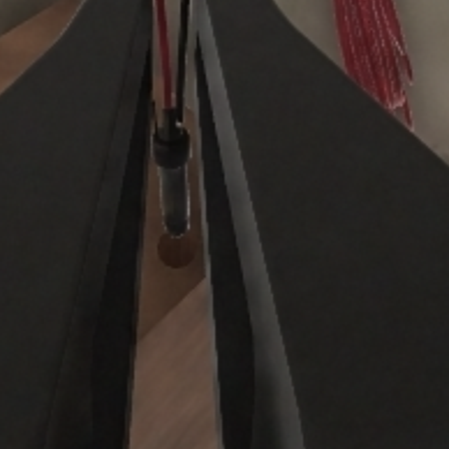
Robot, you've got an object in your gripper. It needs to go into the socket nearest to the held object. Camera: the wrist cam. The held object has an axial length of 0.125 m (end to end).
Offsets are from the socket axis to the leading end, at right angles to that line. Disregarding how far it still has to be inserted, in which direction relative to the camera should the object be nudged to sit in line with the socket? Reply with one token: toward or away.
away
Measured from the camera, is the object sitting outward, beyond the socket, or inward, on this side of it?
Inward
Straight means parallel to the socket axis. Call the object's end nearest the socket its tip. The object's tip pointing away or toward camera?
toward
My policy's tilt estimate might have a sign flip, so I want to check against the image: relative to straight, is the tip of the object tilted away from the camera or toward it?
The tip is tilted toward the camera.
